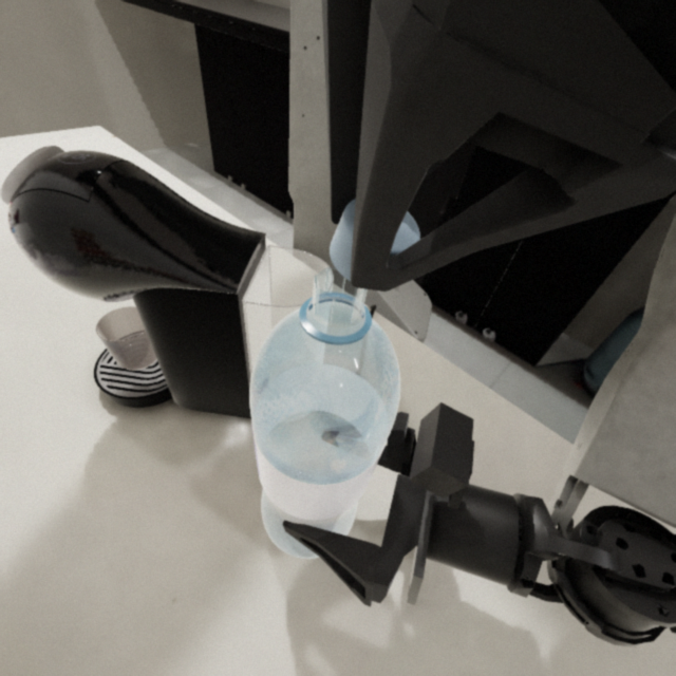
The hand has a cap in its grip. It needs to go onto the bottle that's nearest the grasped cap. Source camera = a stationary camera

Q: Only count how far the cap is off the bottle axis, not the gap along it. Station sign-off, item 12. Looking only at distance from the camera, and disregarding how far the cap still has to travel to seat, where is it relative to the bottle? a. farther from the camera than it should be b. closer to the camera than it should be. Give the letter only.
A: b

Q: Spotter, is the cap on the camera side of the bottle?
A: Yes

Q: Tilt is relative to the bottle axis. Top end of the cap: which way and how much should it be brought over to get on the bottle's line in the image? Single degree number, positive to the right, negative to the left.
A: -11°

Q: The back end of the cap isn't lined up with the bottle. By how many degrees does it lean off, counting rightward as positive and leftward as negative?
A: +11°

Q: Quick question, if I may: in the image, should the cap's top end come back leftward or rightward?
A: It should come back 11° leftward.

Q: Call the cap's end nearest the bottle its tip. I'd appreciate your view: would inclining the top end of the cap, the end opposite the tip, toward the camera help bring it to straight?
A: No

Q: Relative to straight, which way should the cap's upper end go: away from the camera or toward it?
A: Its upper end should go away from the camera.

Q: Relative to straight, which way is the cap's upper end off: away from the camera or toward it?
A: Its upper end is off toward the camera.

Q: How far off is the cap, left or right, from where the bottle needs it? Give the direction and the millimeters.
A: 8.3 mm right

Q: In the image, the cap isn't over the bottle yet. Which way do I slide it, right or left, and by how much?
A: Left, 8.3 mm
